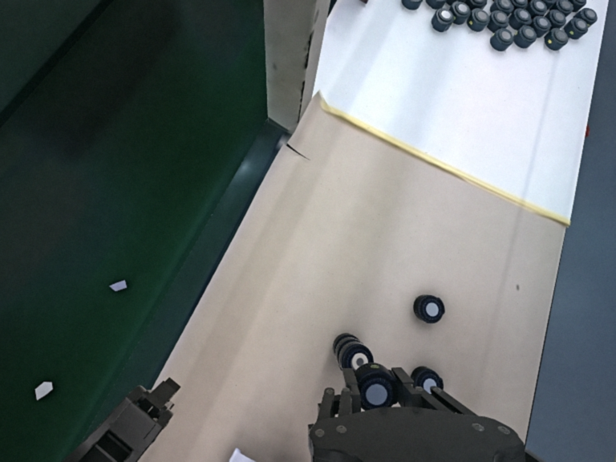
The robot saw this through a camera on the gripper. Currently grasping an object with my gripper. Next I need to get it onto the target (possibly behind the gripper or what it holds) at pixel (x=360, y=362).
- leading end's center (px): (373, 382)
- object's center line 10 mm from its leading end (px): (377, 392)
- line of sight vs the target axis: 25°
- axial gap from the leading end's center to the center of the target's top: 36.8 mm
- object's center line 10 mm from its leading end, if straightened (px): (378, 388)
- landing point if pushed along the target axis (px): (356, 364)
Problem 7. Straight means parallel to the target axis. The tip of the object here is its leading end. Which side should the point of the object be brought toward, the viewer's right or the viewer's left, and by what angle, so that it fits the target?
The viewer's left, 7°
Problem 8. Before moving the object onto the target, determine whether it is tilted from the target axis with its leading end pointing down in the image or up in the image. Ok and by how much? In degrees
13° up
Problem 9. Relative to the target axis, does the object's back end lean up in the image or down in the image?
down
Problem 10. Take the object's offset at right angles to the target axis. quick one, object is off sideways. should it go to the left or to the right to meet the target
to the right
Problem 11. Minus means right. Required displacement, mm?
-3.2 mm
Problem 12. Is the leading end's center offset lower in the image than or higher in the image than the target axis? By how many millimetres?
1.4 mm lower
